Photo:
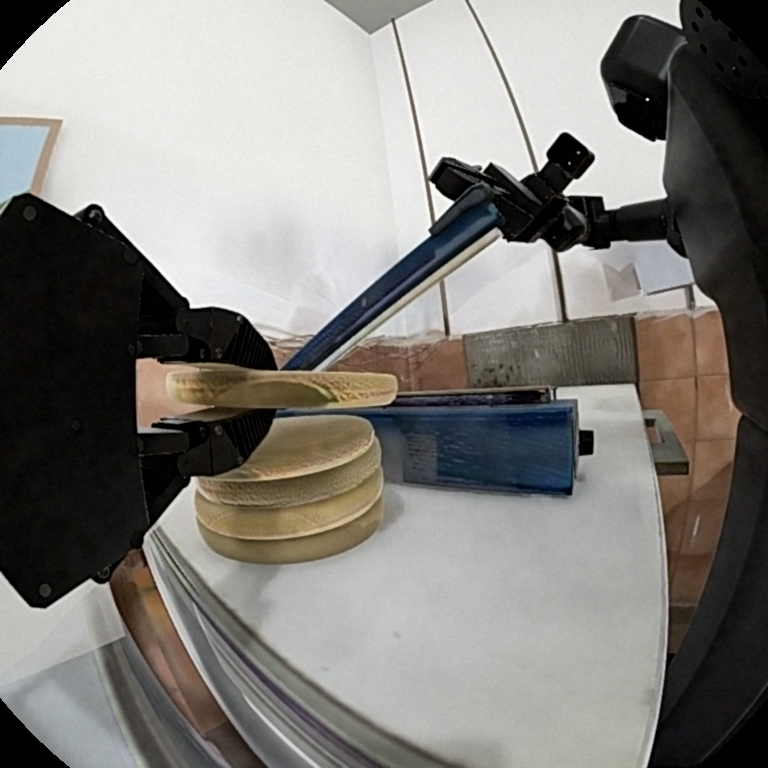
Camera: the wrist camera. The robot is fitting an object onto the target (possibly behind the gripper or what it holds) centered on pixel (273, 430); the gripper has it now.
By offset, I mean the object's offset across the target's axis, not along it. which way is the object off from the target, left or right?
right
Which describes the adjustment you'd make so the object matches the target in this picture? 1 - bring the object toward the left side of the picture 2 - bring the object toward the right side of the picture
1
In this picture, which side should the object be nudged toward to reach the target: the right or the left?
It should be nudged toward the left.
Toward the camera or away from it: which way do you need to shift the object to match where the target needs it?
Away
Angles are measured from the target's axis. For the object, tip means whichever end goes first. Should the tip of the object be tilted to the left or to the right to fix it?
The tip should be tilted to the right.
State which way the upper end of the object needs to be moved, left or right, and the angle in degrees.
Left, 7.0 degrees
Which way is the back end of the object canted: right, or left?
It's canted right.
